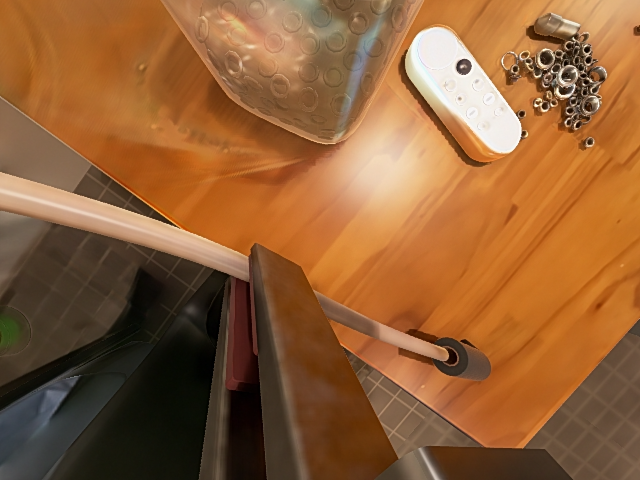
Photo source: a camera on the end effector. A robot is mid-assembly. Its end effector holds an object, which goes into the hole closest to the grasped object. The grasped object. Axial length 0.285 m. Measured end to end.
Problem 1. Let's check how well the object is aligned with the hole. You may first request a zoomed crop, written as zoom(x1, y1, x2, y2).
zoom(410, 310, 510, 410)
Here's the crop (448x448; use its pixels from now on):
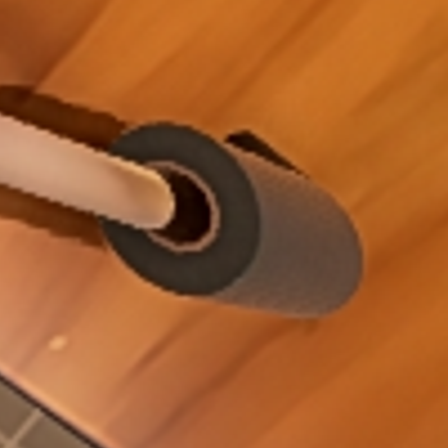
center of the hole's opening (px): (172, 205)
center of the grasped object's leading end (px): (145, 198)
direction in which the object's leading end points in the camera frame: [0.76, 0.41, 0.51]
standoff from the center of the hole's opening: 16 mm
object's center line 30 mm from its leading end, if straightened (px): (56, 170)
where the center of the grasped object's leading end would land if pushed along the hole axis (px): (185, 211)
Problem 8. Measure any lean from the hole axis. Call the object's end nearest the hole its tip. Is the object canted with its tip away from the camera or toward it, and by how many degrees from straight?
Tip toward the camera, 4°
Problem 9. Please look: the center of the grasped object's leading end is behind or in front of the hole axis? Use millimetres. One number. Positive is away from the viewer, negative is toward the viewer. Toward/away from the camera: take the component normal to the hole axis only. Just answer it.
-2
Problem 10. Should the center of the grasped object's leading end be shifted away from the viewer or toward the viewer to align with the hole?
away
